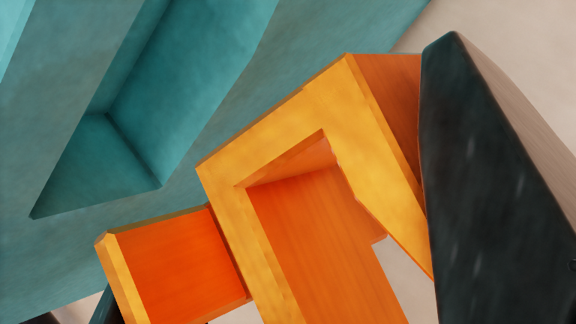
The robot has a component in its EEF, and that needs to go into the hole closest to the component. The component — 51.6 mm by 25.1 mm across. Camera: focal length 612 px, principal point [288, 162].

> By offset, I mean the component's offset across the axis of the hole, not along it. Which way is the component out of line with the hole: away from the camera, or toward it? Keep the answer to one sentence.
It is out of line toward the camera.
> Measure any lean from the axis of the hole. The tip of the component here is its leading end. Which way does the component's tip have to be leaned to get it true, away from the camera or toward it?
Away
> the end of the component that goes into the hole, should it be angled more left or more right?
left
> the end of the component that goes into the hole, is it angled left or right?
right
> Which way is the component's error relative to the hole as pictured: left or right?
Right
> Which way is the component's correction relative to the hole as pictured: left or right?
Left
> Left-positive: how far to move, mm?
3.2 mm
